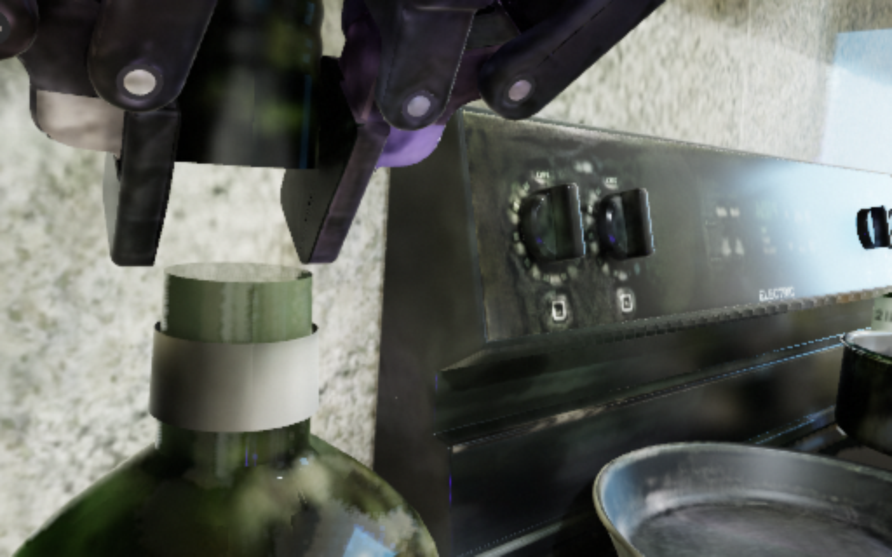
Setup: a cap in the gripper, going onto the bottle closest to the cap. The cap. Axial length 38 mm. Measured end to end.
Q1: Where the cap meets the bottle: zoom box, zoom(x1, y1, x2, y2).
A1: zoom(0, 0, 450, 450)
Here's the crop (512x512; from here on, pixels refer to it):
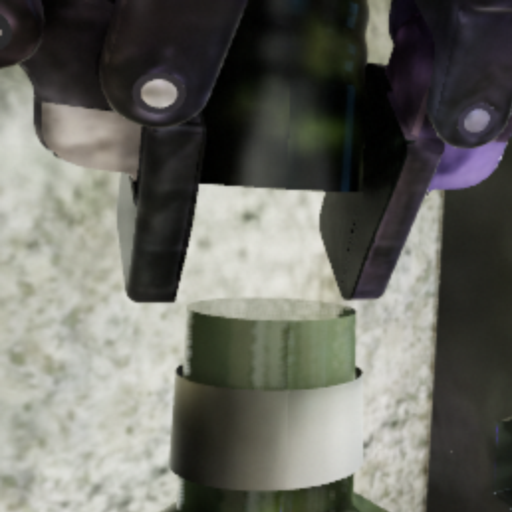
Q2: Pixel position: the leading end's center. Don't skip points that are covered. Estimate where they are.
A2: (268, 185)
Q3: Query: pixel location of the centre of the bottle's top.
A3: (273, 308)
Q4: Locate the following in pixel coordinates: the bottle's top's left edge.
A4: (185, 305)
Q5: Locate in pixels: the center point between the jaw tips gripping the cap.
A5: (252, 265)
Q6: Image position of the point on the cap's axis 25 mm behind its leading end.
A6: (272, 28)
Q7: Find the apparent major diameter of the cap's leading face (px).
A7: 194 px
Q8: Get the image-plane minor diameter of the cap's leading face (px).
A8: 5 px
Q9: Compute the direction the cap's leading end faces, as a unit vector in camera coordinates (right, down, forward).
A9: [-0.07, 0.98, 0.16]
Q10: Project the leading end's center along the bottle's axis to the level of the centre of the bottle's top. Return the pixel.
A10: (264, 306)
